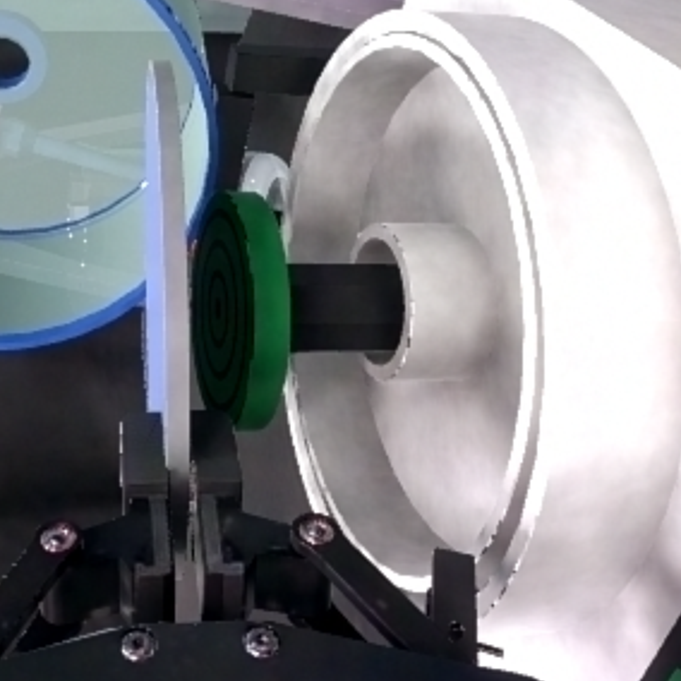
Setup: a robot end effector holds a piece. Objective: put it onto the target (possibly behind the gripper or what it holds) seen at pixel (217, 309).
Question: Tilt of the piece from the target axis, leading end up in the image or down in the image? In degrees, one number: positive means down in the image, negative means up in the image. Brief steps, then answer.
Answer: Leading end at x=171, y=309
10 mm back along its center line: x=126, y=309
If it were straight, that would be at x=126, y=309
The difference has a component of 0.8 px down in the image
At about 4.58 px/mm, that's 0.8 / 4.58 = 0.2 mm
Its rear end leans asin(0.2 / 10) = 1° that way, so its leading end points up in the image
So: -1
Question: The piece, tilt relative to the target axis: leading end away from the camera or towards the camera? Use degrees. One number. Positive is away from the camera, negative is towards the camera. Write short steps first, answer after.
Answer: If it were straight, the piece would be seen about 78° from end-on
It's seen about 87° from end-on
Its rear end leans 87 - 78 = 9° away from the camera, so its leading end points towards the camera
So: -9
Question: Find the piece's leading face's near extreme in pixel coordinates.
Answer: x=188, y=309
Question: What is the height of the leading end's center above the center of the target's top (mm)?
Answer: 11.8
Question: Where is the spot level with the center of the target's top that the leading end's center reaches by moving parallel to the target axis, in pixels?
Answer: x=222, y=308
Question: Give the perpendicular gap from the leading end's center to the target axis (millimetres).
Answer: 4.1
